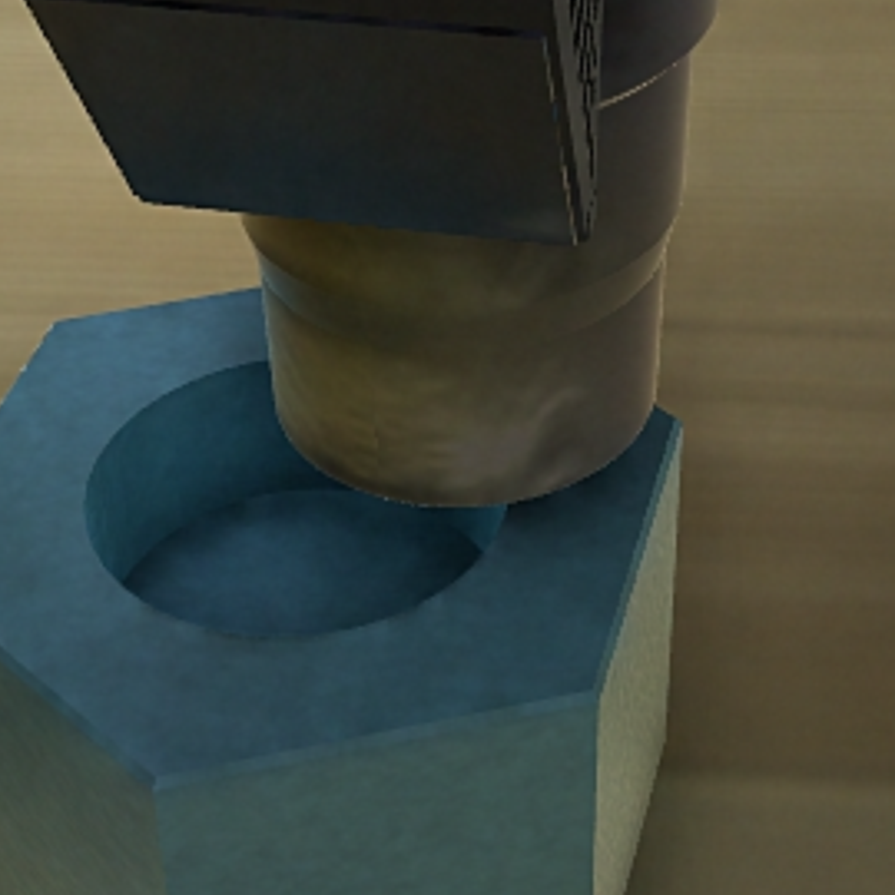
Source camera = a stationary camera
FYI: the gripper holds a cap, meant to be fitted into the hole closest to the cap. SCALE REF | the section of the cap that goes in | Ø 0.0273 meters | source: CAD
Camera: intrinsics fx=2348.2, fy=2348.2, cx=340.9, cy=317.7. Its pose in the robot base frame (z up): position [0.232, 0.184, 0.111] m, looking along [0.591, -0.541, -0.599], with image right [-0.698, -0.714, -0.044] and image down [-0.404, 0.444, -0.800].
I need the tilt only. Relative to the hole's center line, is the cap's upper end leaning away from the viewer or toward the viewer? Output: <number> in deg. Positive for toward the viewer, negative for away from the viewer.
-1.2
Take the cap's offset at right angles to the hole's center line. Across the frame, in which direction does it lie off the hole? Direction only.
right
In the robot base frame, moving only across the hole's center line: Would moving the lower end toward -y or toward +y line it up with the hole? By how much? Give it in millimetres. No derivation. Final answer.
+y, 14.7 mm
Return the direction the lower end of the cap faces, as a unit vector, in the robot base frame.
[-0.02, 0.00, -1.00]
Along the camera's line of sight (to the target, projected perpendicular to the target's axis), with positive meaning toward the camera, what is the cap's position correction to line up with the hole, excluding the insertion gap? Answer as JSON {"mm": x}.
{"mm": 9.0}
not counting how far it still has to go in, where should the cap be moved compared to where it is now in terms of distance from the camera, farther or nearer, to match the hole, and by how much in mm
nearer, 9.0 mm
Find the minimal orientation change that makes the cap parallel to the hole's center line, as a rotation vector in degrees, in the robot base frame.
[0, -1, 0]
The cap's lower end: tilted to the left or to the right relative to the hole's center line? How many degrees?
Right, 0.8°
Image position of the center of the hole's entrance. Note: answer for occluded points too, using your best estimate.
[296, 486]
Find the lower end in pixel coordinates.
[465, 387]
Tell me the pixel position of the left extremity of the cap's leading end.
[273, 397]
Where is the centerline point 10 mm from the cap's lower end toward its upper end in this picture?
[460, 268]
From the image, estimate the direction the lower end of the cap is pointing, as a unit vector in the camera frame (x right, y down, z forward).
[0.06, 0.81, 0.58]
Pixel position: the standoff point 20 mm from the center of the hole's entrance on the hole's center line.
[278, 241]
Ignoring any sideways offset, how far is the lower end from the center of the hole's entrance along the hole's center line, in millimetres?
0.7 mm
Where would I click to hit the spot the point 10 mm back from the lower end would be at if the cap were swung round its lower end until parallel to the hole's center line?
[463, 270]
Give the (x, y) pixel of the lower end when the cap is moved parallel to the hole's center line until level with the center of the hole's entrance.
[465, 394]
